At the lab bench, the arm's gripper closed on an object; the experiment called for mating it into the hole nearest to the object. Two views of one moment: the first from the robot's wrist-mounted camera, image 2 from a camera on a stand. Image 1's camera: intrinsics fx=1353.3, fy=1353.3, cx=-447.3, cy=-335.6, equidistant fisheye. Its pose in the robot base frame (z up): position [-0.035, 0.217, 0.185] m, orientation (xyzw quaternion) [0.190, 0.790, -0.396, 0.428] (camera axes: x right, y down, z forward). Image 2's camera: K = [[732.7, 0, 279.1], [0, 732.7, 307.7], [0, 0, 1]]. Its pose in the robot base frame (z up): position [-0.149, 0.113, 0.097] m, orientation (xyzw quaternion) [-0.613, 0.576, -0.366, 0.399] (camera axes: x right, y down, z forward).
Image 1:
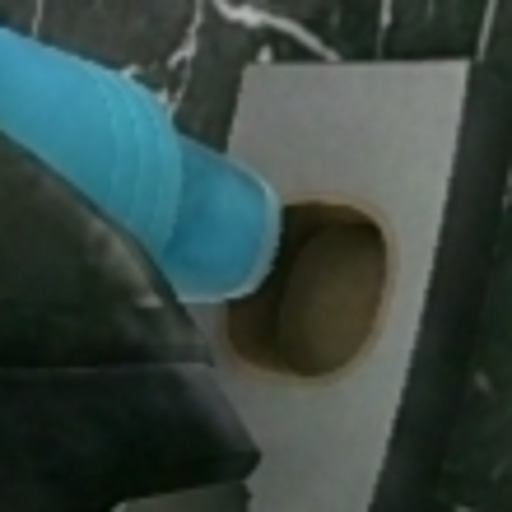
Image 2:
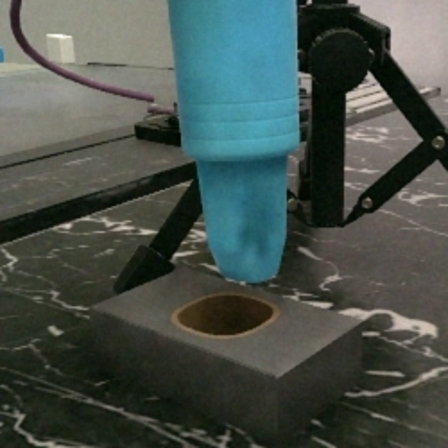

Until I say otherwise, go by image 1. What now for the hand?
Swing the object's tail end 3 degrees toward the top of the picture, pivoting on its leading end. Shift the object 3 mm toward the bottom of the picture and 7 mm nearer to the camera. Then guide it straight in.
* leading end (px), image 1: [240, 239]
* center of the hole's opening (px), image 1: [304, 288]
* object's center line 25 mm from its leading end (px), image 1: [135, 212]
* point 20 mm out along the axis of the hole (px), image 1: [235, 264]
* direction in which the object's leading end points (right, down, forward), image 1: [0.85, 0.41, 0.32]
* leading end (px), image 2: [249, 274]
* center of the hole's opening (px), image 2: [225, 314]
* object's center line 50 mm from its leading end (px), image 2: [238, 95]
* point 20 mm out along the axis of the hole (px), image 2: [222, 249]
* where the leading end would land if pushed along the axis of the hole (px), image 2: [250, 311]
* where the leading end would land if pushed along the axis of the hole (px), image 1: [280, 254]
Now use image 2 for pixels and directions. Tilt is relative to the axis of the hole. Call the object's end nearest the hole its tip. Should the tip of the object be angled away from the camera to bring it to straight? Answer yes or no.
yes
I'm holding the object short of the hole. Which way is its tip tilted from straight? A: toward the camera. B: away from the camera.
A
